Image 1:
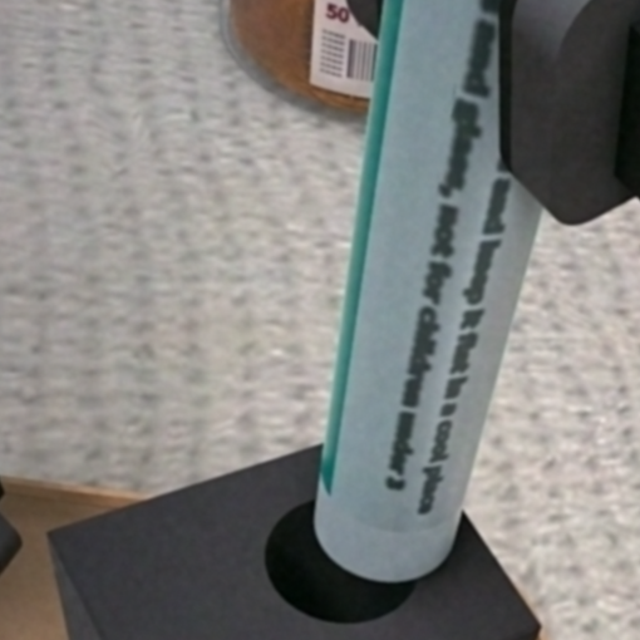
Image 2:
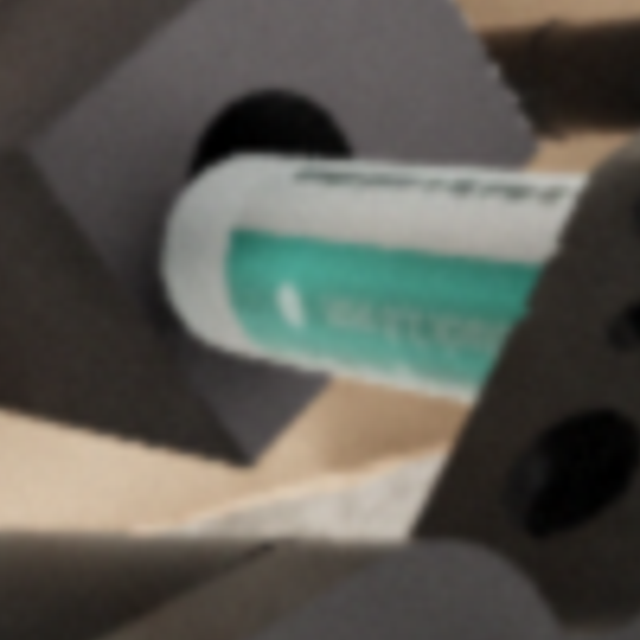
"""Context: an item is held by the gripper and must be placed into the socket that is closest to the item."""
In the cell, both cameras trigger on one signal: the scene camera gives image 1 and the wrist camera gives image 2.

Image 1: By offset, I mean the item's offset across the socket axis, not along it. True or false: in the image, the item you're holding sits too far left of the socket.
False
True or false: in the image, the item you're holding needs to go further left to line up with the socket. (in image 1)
True
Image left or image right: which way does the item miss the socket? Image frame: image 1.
Image right
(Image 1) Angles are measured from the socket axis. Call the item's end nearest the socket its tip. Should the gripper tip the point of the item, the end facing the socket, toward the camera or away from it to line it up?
Away from it
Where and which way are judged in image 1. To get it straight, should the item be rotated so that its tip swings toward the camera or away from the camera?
Away from the camera
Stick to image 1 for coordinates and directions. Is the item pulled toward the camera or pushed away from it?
pushed
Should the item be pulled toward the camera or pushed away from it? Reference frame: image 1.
pulled
